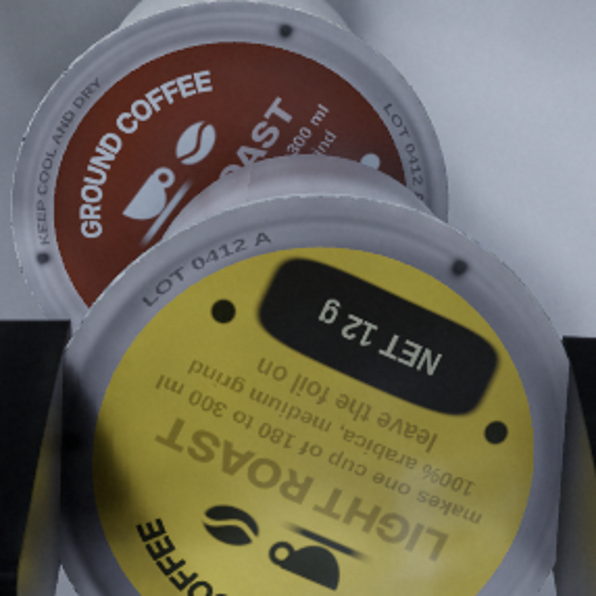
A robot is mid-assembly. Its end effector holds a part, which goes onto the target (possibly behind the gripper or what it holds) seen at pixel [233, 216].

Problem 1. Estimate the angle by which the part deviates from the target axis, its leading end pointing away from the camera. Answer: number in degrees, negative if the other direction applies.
6

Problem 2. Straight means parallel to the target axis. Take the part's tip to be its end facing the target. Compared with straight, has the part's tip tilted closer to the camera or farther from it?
Farther from the camera.

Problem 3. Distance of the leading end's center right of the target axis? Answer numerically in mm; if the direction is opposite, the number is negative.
7.8

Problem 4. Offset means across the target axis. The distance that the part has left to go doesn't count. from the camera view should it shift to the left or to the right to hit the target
to the left

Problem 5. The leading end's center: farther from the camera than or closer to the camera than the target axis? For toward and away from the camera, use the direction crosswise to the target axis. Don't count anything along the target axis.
Farther

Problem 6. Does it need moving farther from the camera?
No.

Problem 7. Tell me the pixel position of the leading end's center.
(304, 307)

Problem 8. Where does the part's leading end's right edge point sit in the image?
(463, 299)

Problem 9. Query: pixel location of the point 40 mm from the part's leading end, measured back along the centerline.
(314, 440)

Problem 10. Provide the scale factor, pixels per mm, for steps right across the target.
8.7

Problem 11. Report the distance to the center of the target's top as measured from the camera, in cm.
22.3 cm

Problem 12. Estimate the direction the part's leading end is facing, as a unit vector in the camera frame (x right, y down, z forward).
[-0.10, -0.13, 0.99]

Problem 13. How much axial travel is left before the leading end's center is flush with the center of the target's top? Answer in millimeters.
2.4 mm

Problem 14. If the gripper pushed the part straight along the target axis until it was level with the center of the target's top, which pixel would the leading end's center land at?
(304, 299)
